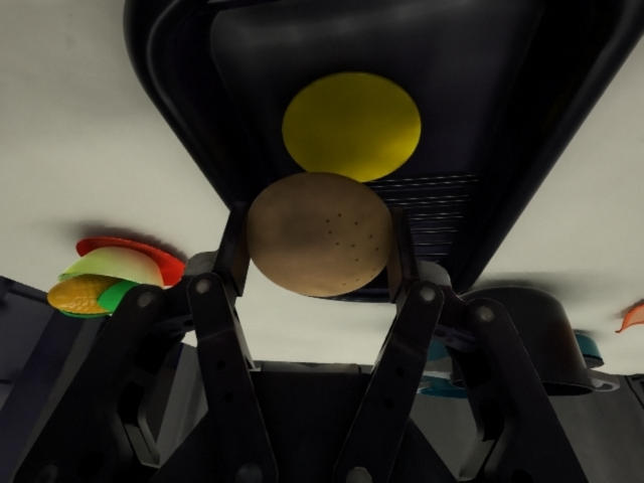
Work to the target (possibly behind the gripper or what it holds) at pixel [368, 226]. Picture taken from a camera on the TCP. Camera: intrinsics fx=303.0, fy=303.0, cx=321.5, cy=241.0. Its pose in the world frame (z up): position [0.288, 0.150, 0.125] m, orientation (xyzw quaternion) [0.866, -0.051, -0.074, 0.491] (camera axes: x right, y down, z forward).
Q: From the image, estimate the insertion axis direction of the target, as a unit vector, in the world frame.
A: [0.00, 0.00, -1.00]
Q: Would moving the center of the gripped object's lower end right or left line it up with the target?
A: Right
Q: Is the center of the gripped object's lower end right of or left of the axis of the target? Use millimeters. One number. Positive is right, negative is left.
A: -25
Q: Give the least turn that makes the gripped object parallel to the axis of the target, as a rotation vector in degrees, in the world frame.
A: [14, -4, 0]
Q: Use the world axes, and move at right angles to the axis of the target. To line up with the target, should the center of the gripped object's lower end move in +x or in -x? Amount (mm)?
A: 22 mm +x
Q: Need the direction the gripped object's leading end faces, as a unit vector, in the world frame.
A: [-0.07, -0.25, -0.97]
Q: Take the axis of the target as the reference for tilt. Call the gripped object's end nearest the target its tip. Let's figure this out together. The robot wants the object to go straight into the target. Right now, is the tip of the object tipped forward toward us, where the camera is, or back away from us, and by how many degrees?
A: Back away from us, 15 degrees.
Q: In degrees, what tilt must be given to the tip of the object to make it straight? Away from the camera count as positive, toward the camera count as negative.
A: -15°
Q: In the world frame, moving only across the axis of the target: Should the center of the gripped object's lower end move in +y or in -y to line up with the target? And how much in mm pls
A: 21 mm -y
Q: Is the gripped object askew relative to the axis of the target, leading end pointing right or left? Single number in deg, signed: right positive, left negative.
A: -2
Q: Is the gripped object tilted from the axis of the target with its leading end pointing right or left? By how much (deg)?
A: 2° left
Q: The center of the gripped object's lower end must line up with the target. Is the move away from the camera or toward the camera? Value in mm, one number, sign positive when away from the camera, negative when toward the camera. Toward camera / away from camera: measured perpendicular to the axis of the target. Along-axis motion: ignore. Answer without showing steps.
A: 19
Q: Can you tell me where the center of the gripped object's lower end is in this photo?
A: [319, 231]
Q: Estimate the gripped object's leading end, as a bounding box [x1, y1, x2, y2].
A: [249, 169, 390, 275]
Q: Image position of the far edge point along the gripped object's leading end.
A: [321, 275]
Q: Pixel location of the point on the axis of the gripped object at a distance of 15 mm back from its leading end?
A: [318, 254]
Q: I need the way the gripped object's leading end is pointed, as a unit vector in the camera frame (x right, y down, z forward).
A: [0.04, -0.70, 0.71]
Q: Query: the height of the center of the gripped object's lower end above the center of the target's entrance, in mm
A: 16
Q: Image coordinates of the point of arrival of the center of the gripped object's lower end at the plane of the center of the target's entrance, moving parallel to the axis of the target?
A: [322, 204]
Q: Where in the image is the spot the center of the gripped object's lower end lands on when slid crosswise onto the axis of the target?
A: [368, 252]
